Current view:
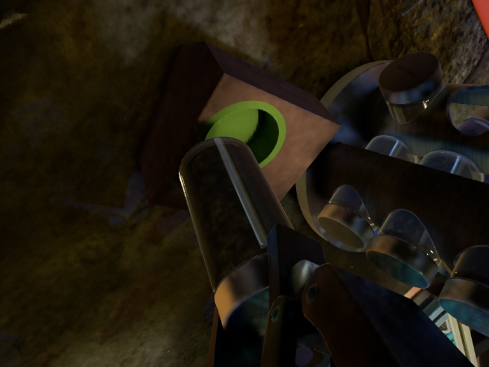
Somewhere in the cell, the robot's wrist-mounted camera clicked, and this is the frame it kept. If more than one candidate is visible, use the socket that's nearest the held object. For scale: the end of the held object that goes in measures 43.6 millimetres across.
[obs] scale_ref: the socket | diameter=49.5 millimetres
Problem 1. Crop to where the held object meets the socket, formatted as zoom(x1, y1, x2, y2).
zoom(70, 30, 360, 320)
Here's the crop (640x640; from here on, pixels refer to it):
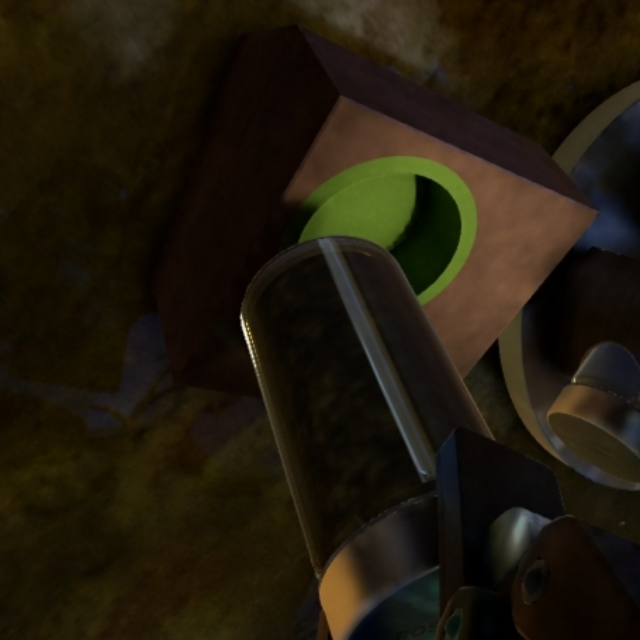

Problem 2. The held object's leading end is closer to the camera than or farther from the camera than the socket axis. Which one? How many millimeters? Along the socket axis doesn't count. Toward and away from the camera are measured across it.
9.3 mm closer

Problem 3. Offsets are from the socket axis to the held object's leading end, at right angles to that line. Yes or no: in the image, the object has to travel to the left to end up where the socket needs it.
No

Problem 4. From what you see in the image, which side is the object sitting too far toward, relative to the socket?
The left

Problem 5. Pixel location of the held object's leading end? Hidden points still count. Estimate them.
(322, 298)

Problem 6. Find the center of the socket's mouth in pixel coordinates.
(380, 248)

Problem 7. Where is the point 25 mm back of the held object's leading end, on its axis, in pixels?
(350, 365)

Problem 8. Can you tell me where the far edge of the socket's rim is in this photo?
(404, 303)

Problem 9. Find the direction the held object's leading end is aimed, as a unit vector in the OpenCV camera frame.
[-0.32, -0.67, 0.67]

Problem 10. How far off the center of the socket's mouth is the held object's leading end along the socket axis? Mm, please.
17.7 mm

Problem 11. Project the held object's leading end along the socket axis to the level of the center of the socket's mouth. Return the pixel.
(304, 257)

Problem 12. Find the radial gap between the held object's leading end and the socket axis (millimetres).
22.2
